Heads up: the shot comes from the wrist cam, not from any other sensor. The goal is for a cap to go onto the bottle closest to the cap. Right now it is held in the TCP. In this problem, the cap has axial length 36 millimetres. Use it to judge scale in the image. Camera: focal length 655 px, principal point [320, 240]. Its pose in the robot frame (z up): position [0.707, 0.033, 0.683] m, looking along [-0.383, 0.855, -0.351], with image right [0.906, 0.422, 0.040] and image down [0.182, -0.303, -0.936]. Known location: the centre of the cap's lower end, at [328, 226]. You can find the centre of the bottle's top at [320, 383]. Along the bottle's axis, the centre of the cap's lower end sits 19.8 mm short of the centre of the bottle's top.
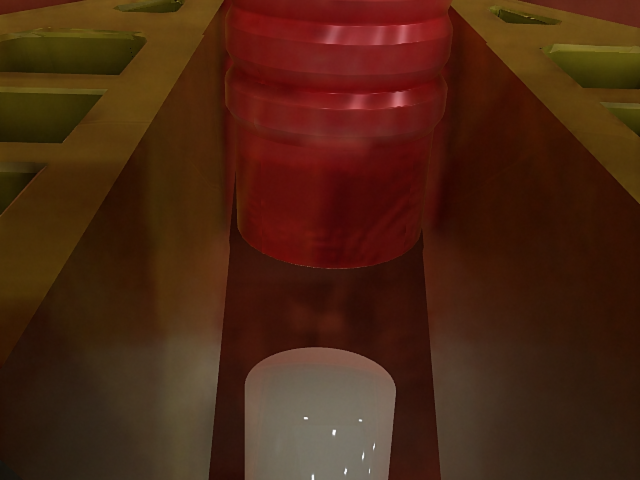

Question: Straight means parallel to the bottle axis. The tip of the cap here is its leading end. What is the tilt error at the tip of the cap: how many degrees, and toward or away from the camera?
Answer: 7° away from the camera

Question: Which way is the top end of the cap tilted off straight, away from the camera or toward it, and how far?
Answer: Toward the camera, 7 degrees

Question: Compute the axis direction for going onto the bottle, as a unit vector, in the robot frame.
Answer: [0.00, 0.00, -1.00]

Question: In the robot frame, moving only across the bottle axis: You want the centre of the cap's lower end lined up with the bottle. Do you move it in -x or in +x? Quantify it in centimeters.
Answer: +x, 0.06 cm

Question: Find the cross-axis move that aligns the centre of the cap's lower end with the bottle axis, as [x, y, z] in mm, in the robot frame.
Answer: [0.6, -1.7, 0.0]

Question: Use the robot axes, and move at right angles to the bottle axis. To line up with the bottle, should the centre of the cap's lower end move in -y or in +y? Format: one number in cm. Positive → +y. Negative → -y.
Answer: -0.17

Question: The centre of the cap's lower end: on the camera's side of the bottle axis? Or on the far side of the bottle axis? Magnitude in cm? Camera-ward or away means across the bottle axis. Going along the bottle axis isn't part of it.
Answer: far side, 0.17 cm

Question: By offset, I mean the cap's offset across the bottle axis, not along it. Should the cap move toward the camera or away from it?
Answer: toward

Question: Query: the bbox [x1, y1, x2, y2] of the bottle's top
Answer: [243, 345, 396, 430]

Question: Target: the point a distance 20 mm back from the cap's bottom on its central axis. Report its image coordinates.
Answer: [337, 47]

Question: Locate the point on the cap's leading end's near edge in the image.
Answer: [326, 273]

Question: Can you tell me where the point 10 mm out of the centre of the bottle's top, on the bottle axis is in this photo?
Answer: [323, 310]

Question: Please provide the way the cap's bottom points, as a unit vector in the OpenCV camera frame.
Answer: [-0.04, 0.88, 0.47]

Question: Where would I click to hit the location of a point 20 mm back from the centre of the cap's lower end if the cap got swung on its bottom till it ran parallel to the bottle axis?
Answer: [337, 43]

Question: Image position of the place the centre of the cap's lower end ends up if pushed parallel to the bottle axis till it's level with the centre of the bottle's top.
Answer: [321, 376]

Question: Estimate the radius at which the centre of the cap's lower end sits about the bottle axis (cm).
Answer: 0.17 cm
